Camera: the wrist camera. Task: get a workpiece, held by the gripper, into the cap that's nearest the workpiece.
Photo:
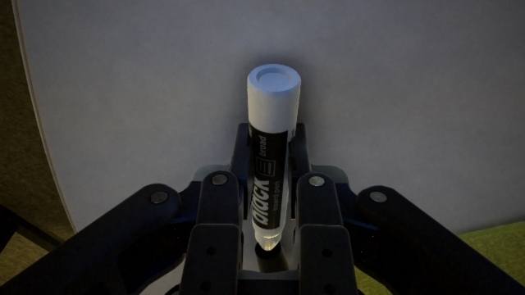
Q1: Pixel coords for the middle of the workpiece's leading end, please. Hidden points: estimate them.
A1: (267, 244)
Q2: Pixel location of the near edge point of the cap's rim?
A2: (271, 259)
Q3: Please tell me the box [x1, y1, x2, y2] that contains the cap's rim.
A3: [255, 236, 280, 259]
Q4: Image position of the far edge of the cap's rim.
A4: (264, 237)
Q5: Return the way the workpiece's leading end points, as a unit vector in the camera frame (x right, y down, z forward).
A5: [-0.01, 0.72, 0.70]
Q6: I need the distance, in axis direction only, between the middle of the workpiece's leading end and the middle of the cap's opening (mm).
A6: 1.6 mm
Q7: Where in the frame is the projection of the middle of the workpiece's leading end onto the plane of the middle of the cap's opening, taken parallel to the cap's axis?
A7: (268, 245)
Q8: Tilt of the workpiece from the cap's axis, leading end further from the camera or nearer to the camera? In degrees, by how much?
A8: Further, 5.2 degrees
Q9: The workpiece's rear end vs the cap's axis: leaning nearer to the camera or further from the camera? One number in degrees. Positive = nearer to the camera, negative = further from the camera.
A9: 5.2
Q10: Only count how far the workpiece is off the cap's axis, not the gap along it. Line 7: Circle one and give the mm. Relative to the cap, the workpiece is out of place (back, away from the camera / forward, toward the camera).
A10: Back, away from the camera, 1.4 mm
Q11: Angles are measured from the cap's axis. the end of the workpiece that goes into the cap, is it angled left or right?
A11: left
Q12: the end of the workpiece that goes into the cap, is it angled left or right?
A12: left
